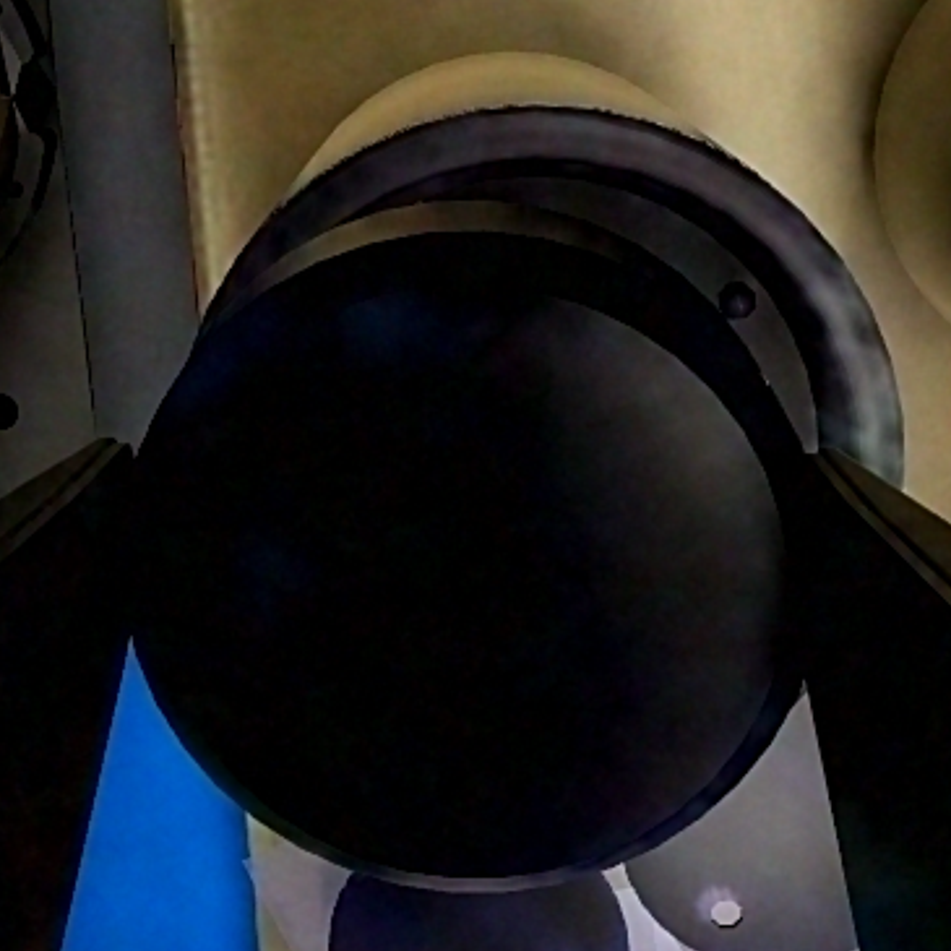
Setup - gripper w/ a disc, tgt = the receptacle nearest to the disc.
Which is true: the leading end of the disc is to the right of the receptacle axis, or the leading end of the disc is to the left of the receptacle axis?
Left
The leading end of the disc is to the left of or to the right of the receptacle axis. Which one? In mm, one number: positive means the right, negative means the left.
-6.5
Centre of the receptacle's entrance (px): (534, 473)
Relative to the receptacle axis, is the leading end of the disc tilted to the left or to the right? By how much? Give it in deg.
Right, 1 degree
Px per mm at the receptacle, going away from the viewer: 9.8
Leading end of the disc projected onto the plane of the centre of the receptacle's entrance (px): (468, 472)
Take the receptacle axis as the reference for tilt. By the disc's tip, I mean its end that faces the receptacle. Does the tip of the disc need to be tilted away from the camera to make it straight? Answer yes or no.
yes
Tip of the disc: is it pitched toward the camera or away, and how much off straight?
Toward, 2°
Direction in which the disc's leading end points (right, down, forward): [0.07, -0.22, 0.97]
